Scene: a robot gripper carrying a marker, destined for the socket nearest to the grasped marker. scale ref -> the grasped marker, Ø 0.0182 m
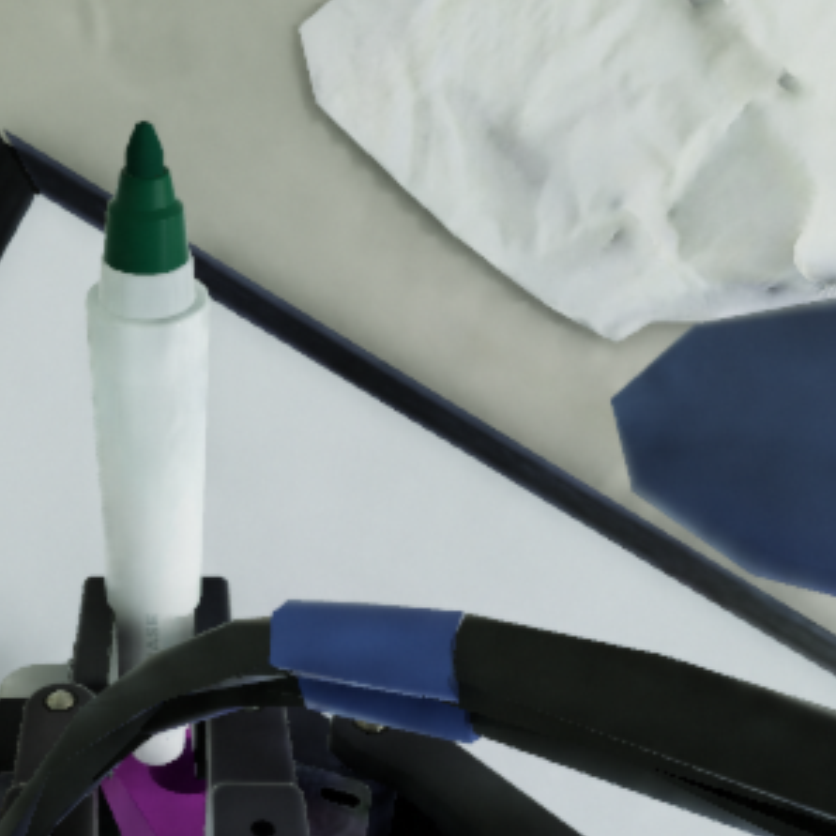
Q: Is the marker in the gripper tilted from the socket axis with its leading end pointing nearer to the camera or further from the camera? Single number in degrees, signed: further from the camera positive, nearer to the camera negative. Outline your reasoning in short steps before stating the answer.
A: If it were straight, the marker would be seen about 50° from end-on
It's seen about 33° from end-on
Its tail end leans 50 - 33 = 17° nearer to the camera, so its leading end points further from the camera
So: +17
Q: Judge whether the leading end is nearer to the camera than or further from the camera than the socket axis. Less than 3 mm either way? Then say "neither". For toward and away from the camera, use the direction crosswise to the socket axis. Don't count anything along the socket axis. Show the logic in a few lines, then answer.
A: Leading end at (156, 742), socket at (188, 765)
Gap along the axis ≈ 3.2 mm
Pushed straight in, it lands at (156, 753)
Its miss has a component of 11.6 px further from the camera
Scale that way ≈ 2.87 px/mm
Offset = 11.6 / 2.87 = 4.0 mm
So: further
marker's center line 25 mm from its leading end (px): (155, 677)
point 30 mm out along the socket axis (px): (189, 659)
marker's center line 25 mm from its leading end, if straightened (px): (155, 655)
